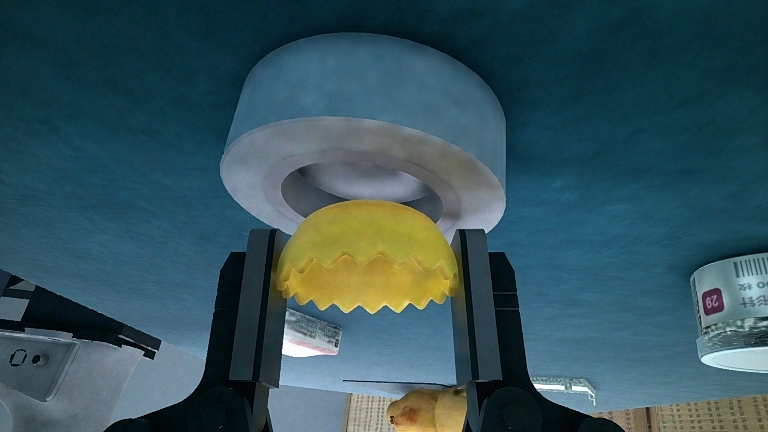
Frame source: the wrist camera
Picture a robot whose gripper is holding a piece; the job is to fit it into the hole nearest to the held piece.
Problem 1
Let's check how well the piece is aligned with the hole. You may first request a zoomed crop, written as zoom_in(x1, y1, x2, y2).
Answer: zoom_in(220, 40, 570, 390)
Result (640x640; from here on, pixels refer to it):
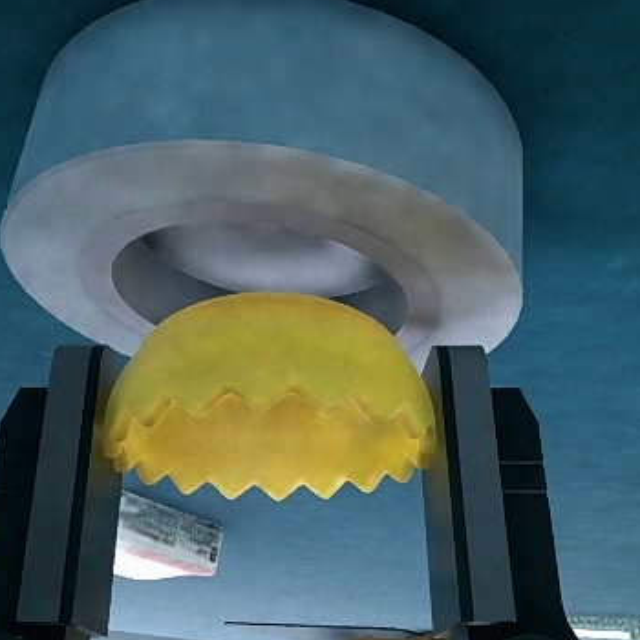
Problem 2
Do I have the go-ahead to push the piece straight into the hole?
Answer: Not yet. Tilt the piece's back end 7 degrees left, pivoting on its leading end. Shift the piece 3 mm left and 3 mm to the far side. Then guide it straight in.
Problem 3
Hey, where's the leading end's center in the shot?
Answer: (272, 330)
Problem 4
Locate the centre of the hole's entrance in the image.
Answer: (259, 301)
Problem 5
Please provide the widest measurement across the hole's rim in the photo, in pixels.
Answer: 300
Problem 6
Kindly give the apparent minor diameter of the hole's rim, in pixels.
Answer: 133
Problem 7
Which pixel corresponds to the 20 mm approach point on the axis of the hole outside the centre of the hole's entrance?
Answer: (242, 421)
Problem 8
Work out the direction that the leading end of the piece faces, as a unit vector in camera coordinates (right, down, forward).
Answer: [0.00, -0.91, 0.42]
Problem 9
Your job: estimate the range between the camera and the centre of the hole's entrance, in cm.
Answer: 13.6 cm
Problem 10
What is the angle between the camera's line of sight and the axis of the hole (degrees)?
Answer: 64
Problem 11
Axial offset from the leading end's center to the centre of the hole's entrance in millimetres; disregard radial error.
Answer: 6 mm
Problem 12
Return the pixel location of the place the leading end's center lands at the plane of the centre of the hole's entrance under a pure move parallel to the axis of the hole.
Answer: (277, 295)
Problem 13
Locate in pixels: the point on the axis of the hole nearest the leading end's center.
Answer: (254, 335)
